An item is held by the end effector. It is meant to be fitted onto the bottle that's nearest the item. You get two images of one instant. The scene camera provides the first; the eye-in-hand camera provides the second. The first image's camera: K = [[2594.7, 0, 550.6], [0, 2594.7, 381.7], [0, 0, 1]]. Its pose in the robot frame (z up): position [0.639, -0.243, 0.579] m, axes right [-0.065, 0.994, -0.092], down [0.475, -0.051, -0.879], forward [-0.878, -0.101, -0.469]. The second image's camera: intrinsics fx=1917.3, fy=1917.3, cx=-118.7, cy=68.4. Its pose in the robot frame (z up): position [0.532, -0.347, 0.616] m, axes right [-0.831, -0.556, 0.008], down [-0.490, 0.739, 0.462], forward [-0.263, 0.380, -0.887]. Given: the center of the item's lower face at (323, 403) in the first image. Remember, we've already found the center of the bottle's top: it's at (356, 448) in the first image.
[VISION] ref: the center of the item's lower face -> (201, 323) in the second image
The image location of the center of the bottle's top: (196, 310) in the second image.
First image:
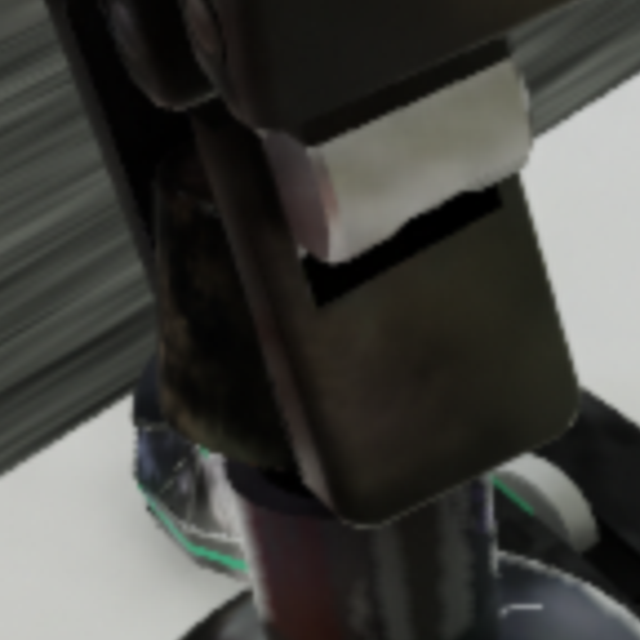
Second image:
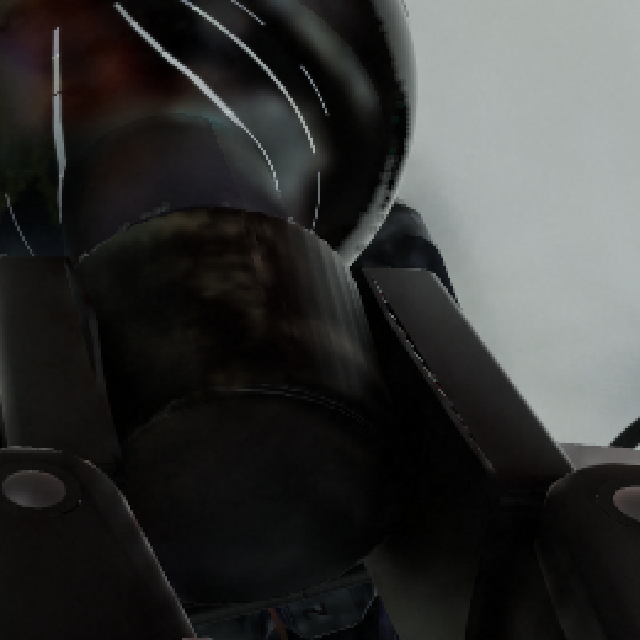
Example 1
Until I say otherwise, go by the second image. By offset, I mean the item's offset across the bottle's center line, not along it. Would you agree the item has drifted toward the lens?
Yes

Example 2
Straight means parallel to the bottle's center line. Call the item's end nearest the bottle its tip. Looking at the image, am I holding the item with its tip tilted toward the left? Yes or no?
No

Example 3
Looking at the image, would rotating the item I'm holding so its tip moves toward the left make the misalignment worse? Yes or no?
No

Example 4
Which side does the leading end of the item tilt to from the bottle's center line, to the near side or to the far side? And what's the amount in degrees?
8.6° to the near side

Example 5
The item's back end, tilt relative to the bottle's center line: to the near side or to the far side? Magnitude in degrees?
8.6° to the far side
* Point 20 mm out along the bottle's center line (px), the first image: (324, 231)
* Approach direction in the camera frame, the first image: [0.09, 0.88, 0.47]
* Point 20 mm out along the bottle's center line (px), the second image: (234, 454)
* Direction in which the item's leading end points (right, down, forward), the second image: [-0.01, -0.59, 0.80]
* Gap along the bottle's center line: 5 mm
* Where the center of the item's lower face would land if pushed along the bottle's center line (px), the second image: (191, 287)
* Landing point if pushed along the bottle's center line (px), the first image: (332, 461)

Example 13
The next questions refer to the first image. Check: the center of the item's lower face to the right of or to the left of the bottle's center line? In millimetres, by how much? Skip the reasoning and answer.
2 mm left

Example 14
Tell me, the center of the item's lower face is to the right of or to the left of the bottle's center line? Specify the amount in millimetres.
2 mm left
